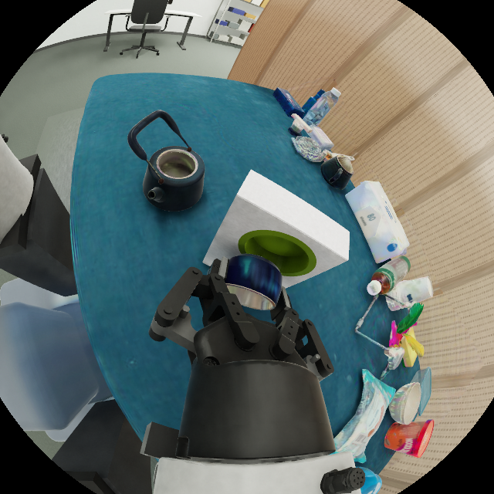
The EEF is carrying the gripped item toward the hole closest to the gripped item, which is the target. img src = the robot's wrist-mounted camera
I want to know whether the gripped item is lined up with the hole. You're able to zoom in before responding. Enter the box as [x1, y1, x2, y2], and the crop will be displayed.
[190, 210, 340, 360]
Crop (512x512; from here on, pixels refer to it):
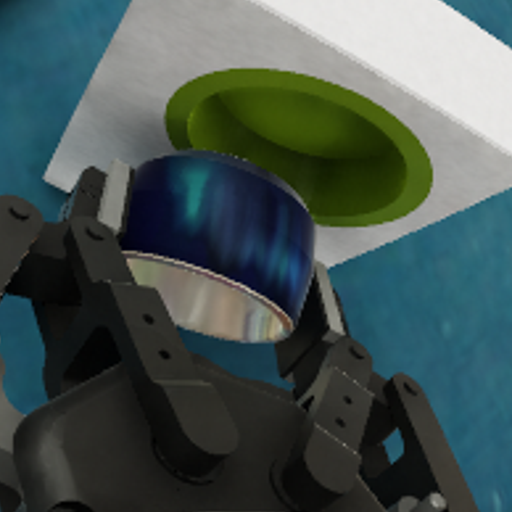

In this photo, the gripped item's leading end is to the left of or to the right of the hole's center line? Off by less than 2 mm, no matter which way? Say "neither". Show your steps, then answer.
Leading end at [228, 193], hole at [295, 159]
Gap along the axis ≈ 7.0 mm
Pushed straight in, it lands at [235, 174]
Its miss has a component of 52.2 px left
Scale that way ≈ 3.37 px/mm
Offset = 52.2 / 3.37 = 15.5 mm
Answer: Left

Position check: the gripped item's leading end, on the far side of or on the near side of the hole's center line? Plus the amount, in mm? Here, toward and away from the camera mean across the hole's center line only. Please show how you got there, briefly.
Leading end at [228, 193], hole at [295, 159]
Gap along the axis ≈ 7.0 mm
Pushed straight in, it lands at [235, 174]
Its miss has a component of 33.0 px to the far side
Scale that way ≈ 1.63 px/mm
Offset = 33.0 / 1.63 = 20.2 mm
Answer: 20.2 mm to the far side

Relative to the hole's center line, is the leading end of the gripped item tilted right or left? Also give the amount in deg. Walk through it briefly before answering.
Leading end at [228, 193]
30 mm back along its center line: [196, 282]
If it were straight, that would be at [196, 281]
The difference has a component of 0.6 px right
At about 3.48 px/mm, that's 0.6 / 3.48 = 0.2 mm
Its rear end leans asin(0.2 / 30) = 0° that way
Answer: 0 degrees
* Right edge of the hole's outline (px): [401, 194]
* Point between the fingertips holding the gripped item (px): [206, 239]
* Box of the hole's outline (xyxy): [187, 86, 407, 216]
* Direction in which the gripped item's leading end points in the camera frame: [0.32, -0.81, 0.50]
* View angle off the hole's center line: 60 degrees
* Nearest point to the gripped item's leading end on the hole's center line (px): [288, 180]
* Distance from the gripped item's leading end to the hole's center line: 25.5 mm
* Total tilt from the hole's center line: 0 degrees
